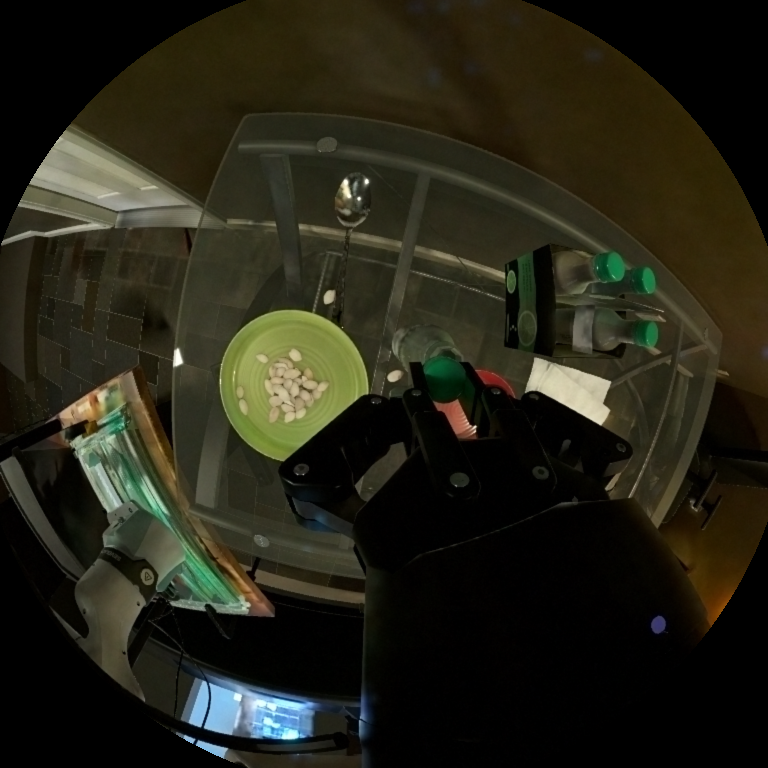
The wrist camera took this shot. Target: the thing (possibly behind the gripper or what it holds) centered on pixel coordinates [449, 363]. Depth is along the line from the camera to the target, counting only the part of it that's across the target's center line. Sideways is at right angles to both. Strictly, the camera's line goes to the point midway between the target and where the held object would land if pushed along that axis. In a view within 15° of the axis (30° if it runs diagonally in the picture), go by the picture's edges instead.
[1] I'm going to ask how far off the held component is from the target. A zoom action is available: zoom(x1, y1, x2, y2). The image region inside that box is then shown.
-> zoom(380, 300, 490, 410)
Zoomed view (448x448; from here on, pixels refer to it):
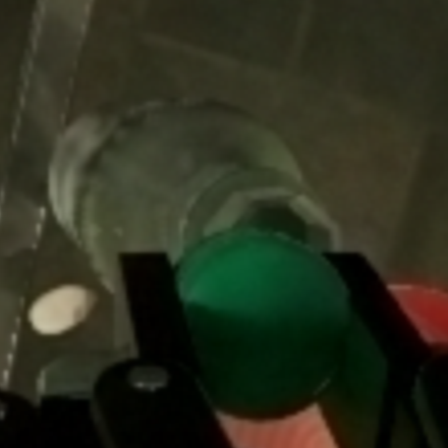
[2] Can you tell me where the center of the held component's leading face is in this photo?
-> (243, 312)
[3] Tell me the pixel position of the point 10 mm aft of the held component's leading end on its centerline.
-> (257, 324)
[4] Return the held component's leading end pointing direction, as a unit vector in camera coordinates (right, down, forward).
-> [0.01, -0.18, 0.98]
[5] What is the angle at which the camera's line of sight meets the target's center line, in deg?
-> 18
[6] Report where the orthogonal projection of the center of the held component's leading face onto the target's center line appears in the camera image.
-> (302, 266)
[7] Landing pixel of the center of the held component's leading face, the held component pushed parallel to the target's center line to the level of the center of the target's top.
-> (228, 300)
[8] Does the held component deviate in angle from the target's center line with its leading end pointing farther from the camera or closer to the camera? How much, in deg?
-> 4° farther
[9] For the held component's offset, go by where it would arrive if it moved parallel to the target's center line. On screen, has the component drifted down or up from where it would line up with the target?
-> Down
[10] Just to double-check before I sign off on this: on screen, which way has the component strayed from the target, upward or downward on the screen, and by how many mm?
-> Downward, 10.2 mm
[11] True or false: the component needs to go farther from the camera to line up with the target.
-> True
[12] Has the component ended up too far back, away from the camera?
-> No
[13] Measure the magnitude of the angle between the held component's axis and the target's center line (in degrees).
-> 4
